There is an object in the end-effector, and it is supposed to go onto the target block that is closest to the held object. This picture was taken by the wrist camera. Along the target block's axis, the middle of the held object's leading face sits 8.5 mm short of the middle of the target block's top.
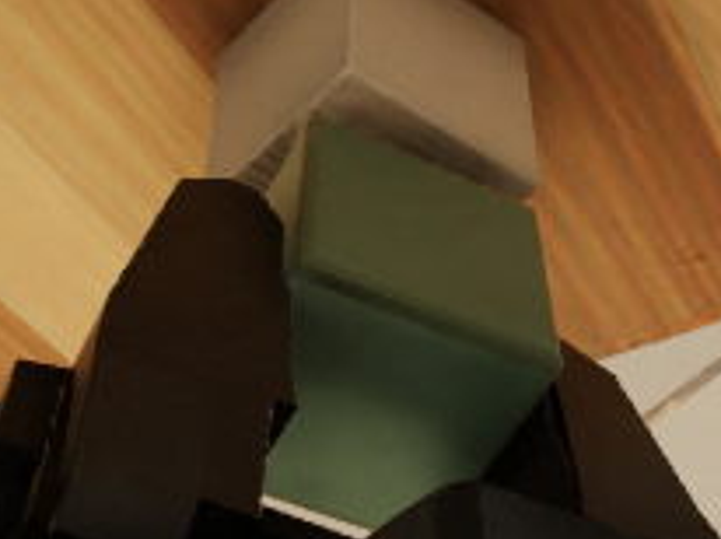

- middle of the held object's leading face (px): (369, 255)
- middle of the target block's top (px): (369, 200)
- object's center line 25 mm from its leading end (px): (368, 398)
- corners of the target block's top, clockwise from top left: (196, 210), (347, 68), (544, 191), (387, 309)
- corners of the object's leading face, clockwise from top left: (311, 106), (540, 206), (420, 384), (207, 303)
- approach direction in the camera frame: [-0.05, -0.75, 0.66]
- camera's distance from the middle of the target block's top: 16.1 cm
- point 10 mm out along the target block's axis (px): (368, 263)
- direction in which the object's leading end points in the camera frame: [-0.06, -0.57, 0.82]
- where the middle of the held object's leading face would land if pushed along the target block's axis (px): (369, 202)
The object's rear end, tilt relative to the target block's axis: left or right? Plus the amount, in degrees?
0°
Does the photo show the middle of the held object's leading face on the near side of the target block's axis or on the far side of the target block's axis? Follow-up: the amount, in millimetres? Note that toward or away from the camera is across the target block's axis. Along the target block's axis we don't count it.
far side, 0.4 mm
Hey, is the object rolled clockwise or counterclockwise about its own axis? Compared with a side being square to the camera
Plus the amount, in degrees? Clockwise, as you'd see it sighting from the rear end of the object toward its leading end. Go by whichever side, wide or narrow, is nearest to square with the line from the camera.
clockwise, 26°
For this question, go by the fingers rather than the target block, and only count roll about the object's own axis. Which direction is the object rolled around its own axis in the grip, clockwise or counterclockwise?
counterclockwise
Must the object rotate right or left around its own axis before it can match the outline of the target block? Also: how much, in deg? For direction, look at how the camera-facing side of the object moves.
right, 13°
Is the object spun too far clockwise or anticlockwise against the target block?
anticlockwise
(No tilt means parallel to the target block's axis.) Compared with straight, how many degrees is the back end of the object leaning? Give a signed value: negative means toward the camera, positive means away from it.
-14°
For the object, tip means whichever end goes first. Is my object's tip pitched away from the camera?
Yes.
